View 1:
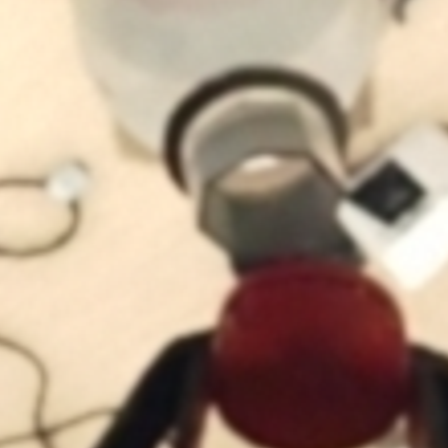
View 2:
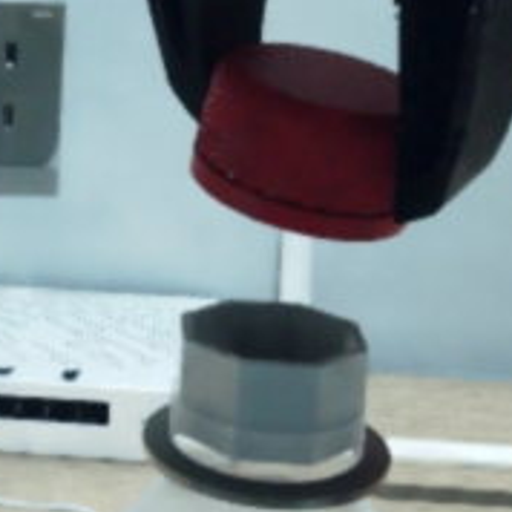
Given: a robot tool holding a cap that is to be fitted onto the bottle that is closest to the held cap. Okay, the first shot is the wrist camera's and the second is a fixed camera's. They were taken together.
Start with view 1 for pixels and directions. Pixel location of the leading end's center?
[311, 327]
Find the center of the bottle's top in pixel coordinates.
[270, 208]
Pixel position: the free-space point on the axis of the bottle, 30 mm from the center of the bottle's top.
[304, 351]
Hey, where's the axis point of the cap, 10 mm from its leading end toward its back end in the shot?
[309, 376]
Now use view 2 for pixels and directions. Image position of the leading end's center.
[298, 189]
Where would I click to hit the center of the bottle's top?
[272, 330]
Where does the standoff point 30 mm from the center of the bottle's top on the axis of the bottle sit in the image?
[286, 110]
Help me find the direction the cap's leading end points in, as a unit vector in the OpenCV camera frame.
[-0.17, 0.92, 0.35]
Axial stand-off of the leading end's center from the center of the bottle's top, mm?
16.6 mm
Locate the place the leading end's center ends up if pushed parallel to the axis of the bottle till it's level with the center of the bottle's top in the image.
[290, 303]
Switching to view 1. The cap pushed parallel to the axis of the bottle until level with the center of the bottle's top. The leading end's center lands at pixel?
[293, 254]
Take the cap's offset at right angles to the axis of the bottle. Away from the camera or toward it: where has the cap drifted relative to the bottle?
Away from it
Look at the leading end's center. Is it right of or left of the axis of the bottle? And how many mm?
2.0 mm right
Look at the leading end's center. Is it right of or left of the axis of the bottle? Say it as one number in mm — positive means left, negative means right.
-2.0
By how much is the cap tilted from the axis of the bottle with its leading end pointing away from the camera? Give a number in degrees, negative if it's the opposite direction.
4
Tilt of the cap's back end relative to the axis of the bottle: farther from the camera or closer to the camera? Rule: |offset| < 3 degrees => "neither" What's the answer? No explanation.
closer
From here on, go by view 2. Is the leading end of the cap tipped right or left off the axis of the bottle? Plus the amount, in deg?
10 degrees left
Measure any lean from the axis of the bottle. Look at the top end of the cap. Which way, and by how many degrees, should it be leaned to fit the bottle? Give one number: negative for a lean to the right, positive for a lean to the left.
+10°
